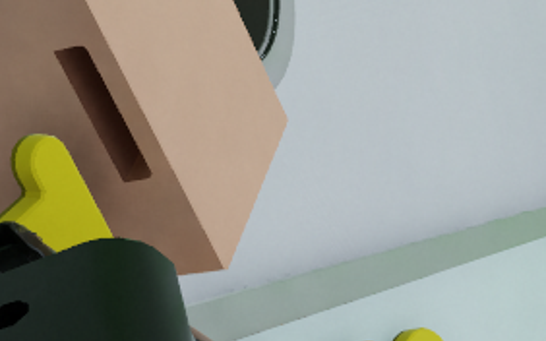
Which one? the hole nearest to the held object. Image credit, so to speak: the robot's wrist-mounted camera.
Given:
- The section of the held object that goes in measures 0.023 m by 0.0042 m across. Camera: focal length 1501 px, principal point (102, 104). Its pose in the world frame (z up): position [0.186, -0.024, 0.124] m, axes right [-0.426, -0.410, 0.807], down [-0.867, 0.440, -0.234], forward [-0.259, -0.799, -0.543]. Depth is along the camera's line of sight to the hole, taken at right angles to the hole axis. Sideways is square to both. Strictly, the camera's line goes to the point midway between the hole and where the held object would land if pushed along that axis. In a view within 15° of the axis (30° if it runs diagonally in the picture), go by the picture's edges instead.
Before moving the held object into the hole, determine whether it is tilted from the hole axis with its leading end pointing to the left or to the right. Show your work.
Leading end at (84, 192)
10 mm back along its center line: (37, 237)
If it were straight, that would be at (58, 240)
The difference has a component of 20.7 px to the left
At about 7.54 px/mm, that's 20.7 / 7.54 = 2.7 mm
Its rear end leans asin(2.7 / 10) = 16° that way, so its leading end points to the right
=> Right
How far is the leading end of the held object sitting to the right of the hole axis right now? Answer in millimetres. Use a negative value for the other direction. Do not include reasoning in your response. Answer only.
2.8
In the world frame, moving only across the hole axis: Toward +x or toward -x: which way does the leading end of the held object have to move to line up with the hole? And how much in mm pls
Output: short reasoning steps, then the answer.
Move to the right ≈ -2.8 mm, along [-0.79, -0.14, 0.60]
Move away from the viewer ≈ -0.8 mm, along [-0.59, -0.10, -0.80]
x: -2.8 × -0.79 + -0.8 × -0.59 = 2.7 mm
=> 2.7 mm +x
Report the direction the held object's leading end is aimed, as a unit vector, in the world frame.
[0.08, -0.94, 0.34]
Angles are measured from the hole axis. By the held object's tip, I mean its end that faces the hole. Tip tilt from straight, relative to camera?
13° toward the camera.
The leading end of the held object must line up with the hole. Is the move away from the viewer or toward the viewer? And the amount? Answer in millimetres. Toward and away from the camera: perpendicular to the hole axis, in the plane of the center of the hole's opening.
0.8 mm toward
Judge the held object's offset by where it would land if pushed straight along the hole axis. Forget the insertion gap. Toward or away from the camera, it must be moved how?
Toward the camera
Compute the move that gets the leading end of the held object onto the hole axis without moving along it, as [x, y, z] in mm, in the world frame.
[2.6, 0.5, -1.1]
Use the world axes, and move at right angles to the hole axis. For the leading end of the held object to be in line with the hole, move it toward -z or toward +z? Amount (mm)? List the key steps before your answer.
Move to the right ≈ -2.8 mm, along [-0.79, -0.14, 0.60]
Move away from the viewer ≈ -0.8 mm, along [-0.59, -0.10, -0.80]
z: -2.8 × 0.6 + -0.8 × -0.8 = -1.0 mm
=> 1.0 mm -z
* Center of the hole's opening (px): (104, 115)
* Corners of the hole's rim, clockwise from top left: (53, 51), (84, 44), (154, 177), (123, 182)
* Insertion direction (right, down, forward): [0.33, -0.58, 0.74]
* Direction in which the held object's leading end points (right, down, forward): [0.63, -0.56, 0.54]
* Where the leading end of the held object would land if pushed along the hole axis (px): (119, 128)
